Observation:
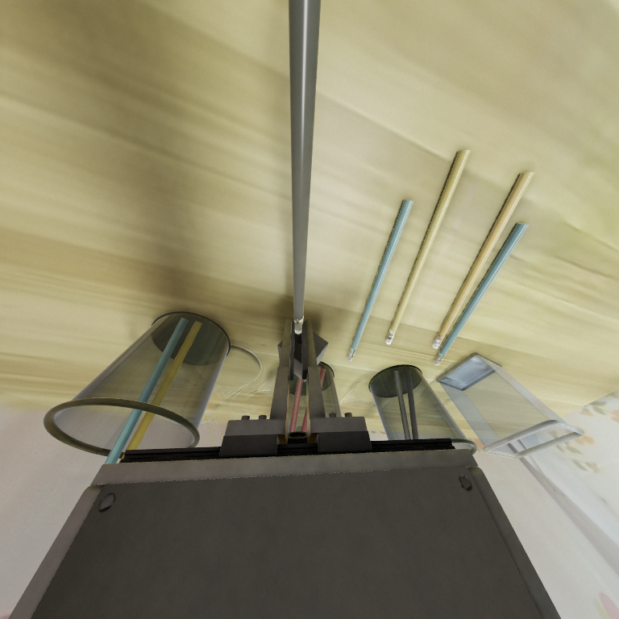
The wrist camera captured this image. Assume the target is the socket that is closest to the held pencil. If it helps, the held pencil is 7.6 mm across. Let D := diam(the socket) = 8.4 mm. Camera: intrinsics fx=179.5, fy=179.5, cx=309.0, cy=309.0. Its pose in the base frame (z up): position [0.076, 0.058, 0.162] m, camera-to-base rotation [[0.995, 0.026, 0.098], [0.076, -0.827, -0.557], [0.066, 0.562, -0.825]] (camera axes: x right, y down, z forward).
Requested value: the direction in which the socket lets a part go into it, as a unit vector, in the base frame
[0.00, -0.94, -0.34]
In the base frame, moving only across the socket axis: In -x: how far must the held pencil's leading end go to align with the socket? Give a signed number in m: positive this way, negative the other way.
-0.003
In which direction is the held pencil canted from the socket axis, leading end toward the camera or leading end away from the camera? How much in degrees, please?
0 deg
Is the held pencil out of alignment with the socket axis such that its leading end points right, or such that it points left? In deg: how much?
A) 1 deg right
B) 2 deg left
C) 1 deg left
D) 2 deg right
D
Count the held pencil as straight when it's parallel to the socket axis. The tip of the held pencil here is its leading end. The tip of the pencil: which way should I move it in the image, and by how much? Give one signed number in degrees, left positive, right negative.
2°
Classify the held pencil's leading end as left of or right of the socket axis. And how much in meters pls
left, 0.003 m
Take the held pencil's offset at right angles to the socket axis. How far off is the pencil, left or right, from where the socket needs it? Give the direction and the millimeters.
3 mm left
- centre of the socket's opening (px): (301, 339)
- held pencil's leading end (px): (298, 331)
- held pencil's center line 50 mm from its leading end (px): (299, 291)
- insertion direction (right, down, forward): [-0.09, 0.59, 0.81]
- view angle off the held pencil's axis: 30 deg
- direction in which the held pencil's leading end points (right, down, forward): [-0.06, 0.59, 0.80]
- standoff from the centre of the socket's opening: 0.018 m
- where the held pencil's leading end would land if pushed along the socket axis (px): (297, 340)
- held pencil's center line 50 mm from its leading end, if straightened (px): (301, 292)
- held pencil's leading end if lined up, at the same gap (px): (302, 330)
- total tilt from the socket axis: 2 deg
